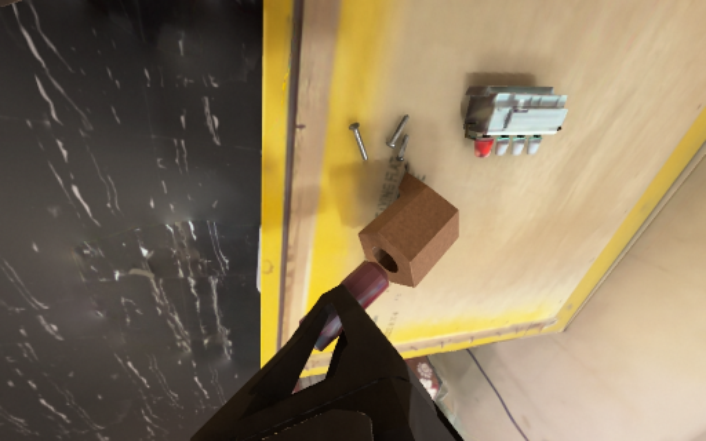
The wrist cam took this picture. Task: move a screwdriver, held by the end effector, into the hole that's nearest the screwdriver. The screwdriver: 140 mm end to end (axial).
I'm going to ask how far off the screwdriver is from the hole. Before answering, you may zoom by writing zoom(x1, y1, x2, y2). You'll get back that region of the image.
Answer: zoom(270, 220, 410, 360)
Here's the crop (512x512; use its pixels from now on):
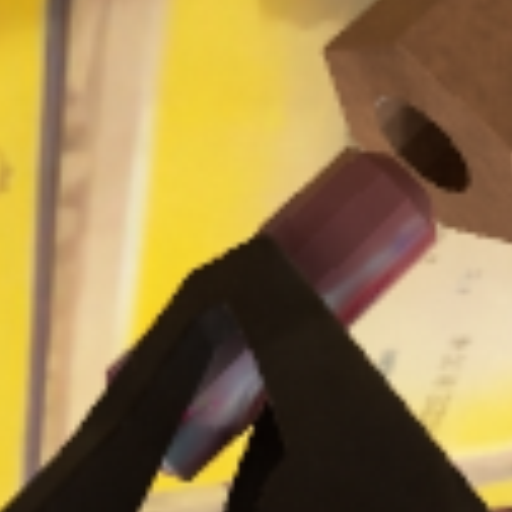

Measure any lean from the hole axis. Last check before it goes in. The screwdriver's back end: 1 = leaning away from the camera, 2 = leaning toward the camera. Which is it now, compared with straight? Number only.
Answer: 1

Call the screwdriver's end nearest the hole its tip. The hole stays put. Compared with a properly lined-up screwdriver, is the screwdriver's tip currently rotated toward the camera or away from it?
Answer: The tip is rotated 8° toward the camera.

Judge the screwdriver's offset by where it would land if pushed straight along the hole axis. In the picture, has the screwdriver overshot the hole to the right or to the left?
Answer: It has overshot to the right.

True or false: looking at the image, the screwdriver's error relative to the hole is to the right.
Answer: True

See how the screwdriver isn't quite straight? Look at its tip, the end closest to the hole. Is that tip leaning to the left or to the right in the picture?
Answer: Right

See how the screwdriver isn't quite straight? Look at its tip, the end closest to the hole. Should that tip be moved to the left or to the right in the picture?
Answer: Left

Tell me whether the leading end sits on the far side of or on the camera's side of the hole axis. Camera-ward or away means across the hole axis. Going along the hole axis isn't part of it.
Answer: Camera's side

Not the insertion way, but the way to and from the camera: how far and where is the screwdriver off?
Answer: 7.3 mm too close to the camera
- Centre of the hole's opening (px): [420, 145]
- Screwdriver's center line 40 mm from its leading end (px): [216, 360]
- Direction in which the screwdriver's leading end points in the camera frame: [0.74, -0.61, 0.28]
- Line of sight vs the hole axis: 66 degrees
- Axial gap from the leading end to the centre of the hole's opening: 9.4 mm
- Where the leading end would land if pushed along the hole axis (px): [443, 143]
